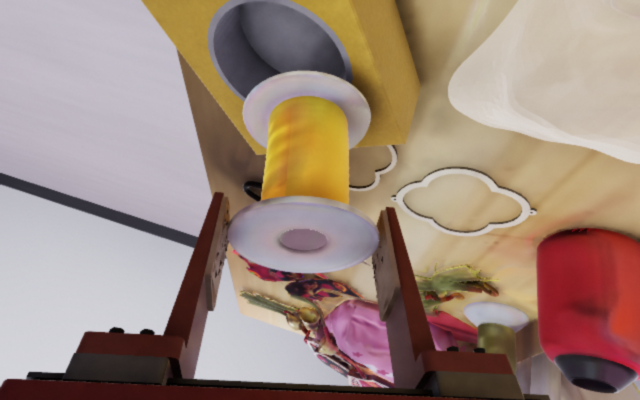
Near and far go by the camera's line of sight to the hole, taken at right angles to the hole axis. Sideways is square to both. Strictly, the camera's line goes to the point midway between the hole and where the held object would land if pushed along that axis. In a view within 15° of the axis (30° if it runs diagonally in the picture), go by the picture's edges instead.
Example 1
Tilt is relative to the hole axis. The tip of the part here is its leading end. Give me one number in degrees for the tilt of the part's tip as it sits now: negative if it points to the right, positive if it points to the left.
+15°

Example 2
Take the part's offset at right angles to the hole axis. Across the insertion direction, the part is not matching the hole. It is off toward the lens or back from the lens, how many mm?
Back from the lens, 5.6 mm.

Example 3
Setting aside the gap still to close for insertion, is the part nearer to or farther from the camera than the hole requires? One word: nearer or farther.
farther

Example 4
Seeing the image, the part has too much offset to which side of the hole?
The right

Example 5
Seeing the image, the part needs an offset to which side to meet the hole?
The left
